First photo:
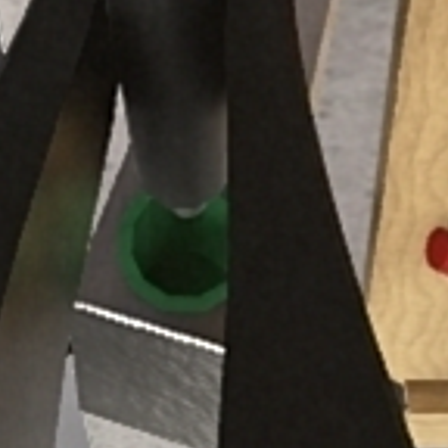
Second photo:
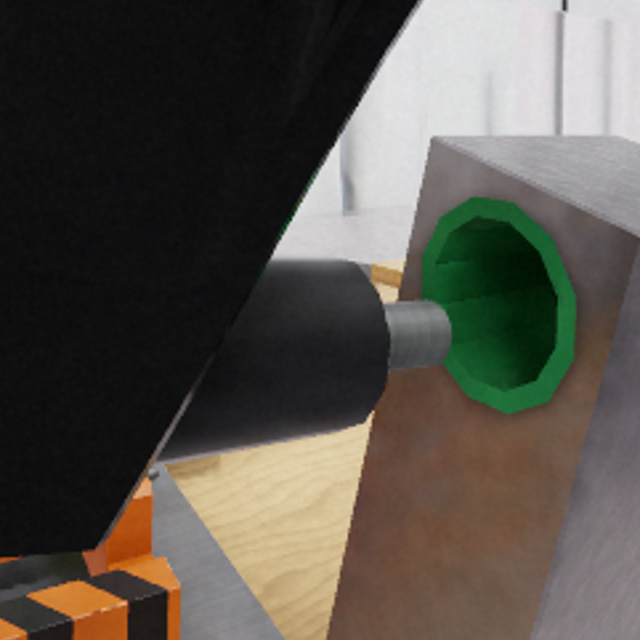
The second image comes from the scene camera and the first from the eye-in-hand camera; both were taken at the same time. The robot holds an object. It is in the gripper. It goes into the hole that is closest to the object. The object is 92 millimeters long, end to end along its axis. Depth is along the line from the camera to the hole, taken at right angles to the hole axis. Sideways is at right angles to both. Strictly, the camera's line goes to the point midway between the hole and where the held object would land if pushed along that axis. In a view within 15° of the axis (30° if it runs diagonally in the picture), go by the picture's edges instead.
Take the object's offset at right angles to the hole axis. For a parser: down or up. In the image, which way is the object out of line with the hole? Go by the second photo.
down

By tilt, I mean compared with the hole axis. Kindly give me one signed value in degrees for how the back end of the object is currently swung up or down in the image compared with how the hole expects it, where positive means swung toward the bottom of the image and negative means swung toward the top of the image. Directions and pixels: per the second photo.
-5°

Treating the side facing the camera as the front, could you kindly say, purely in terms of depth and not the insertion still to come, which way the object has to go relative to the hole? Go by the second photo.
Toward the front

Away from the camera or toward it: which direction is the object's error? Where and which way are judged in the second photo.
Away from the camera.

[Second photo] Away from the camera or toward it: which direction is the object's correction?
Toward the camera.

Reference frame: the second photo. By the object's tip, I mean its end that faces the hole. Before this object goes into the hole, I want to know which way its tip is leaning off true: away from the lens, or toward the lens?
Away from the lens
